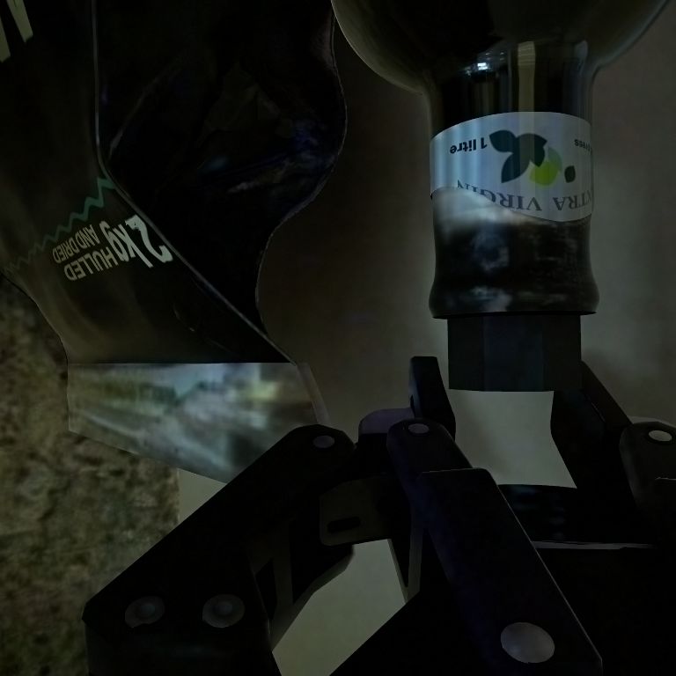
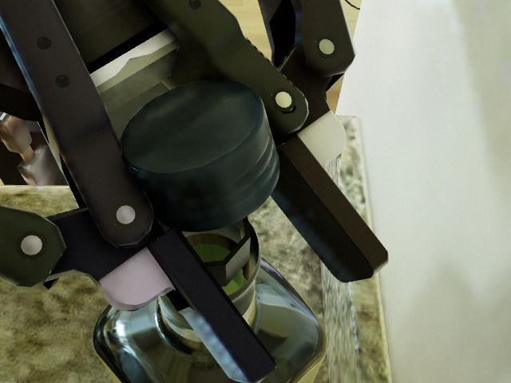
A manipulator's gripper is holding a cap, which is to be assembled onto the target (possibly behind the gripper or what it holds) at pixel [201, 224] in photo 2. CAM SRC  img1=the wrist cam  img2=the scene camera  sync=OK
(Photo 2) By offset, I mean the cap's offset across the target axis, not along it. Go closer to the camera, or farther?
Farther.

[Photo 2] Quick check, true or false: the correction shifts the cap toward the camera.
False

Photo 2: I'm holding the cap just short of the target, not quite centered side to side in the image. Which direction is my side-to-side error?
Rightward.

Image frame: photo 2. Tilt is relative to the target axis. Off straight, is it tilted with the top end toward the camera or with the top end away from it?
Top away

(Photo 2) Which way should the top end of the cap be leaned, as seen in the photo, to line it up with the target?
Right
